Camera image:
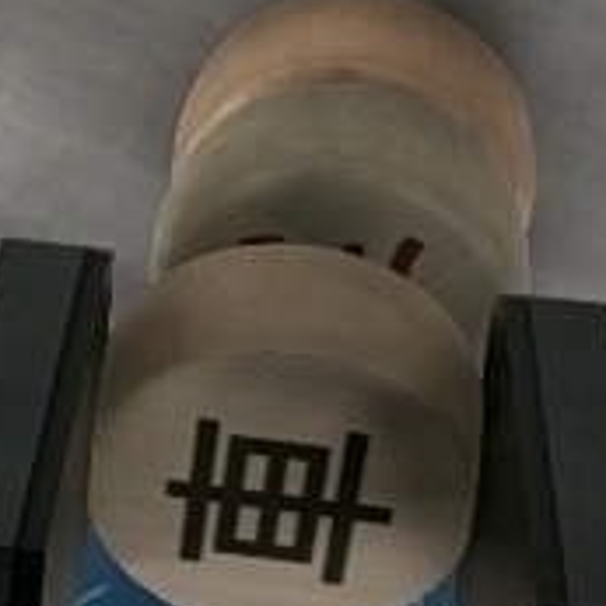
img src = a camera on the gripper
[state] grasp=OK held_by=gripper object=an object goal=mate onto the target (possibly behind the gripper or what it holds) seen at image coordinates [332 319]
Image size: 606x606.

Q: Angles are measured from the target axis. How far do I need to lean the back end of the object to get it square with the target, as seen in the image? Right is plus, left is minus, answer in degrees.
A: -3°

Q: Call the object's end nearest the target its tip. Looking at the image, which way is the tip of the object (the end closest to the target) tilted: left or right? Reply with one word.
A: left

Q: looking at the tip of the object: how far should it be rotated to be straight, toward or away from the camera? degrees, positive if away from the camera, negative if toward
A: +2°

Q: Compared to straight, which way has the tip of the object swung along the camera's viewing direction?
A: Toward the camera

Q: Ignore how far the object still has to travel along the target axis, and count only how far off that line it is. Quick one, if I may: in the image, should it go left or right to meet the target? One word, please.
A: right

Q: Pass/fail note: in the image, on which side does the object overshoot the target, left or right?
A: Left

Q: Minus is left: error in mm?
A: -2 mm
